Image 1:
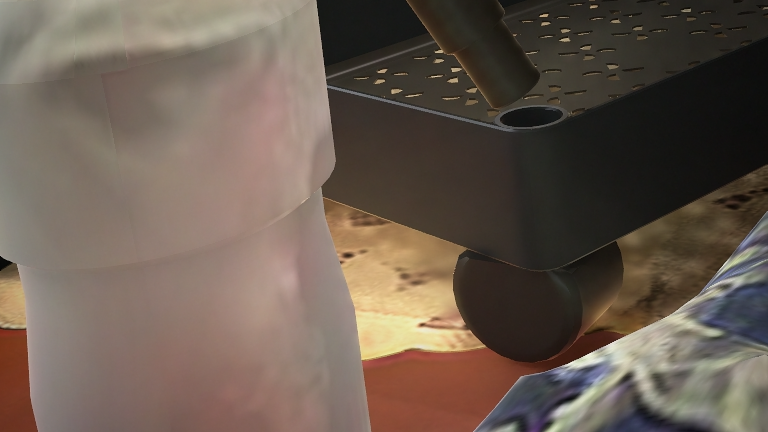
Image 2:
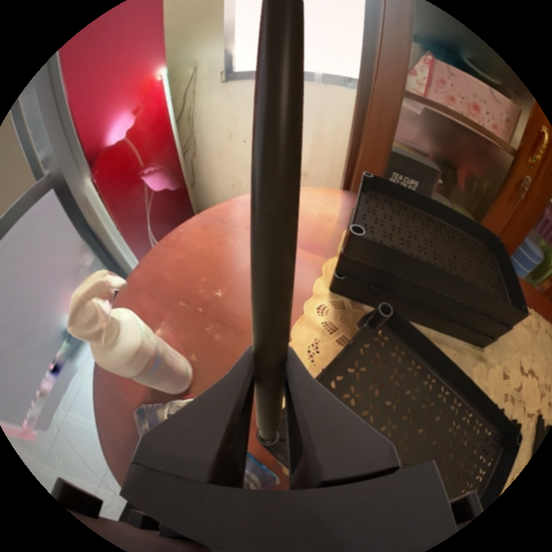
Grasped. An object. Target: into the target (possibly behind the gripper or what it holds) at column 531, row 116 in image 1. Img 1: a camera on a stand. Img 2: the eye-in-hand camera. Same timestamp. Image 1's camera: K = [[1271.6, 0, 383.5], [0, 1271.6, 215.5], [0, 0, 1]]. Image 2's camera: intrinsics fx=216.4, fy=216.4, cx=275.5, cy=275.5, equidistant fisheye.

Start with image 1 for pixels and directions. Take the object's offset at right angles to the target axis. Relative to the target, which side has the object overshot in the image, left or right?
Left

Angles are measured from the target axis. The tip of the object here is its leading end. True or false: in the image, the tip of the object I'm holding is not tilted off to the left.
True
